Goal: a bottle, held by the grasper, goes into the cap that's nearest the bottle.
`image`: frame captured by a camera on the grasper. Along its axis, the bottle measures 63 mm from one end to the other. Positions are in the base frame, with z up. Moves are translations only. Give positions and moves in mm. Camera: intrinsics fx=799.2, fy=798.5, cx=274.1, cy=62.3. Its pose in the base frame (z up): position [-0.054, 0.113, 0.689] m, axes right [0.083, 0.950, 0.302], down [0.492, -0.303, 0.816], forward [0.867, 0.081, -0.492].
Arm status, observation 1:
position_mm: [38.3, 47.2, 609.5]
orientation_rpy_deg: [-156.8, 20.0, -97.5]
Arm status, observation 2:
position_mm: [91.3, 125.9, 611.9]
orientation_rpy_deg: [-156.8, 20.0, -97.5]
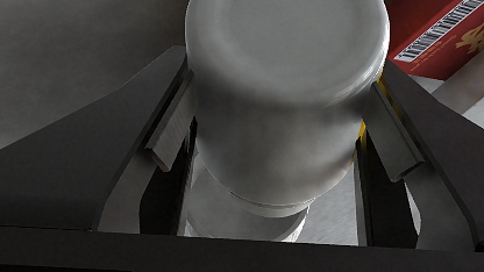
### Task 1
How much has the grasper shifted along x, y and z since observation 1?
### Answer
[53.0, 78.7, 2.4]

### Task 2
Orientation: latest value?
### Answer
[-156.8, 20.0, -97.5]
